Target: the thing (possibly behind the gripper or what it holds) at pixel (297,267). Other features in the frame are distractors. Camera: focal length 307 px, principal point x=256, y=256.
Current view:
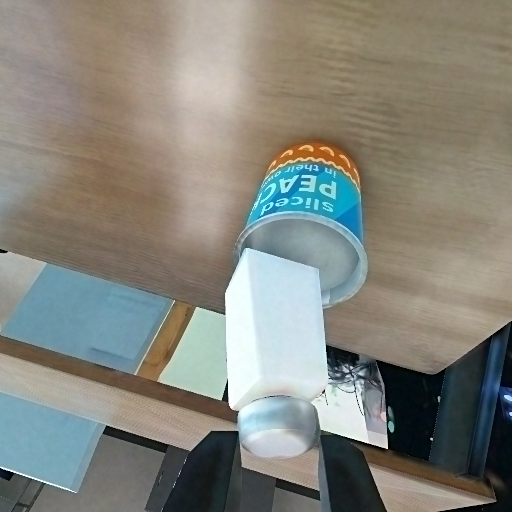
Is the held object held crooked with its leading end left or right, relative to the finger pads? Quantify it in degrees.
Left, 4°
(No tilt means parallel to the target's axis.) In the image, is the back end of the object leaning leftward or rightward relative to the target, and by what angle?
Rightward, 14°
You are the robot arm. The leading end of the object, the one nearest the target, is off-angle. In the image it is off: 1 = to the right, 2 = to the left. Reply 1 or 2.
2
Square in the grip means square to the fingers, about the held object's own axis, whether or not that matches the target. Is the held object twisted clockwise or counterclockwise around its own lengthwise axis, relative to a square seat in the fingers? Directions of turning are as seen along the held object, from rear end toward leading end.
Clockwise
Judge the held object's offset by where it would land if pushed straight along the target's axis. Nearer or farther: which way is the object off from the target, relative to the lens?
Farther
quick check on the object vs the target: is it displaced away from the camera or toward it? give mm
away from the camera, 2.8 mm
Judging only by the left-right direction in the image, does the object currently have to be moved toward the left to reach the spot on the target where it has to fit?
No
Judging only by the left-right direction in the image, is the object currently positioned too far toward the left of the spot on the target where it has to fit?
Yes
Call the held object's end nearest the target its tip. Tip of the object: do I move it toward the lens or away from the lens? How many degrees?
Toward the lens, 4°
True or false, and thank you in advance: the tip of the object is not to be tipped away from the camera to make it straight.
True
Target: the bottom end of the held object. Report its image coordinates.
x=269, y=280
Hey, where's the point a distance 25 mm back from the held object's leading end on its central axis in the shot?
x=272, y=322
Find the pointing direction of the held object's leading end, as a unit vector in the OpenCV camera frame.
[-0.02, -0.65, 0.76]
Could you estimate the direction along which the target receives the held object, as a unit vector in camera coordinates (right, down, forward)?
[0.22, -0.68, 0.70]
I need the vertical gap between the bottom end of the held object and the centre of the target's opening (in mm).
10.1 mm
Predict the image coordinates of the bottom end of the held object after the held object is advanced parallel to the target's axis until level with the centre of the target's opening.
x=272, y=266
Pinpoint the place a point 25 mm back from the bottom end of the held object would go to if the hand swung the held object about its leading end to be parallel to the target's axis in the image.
x=258, y=323
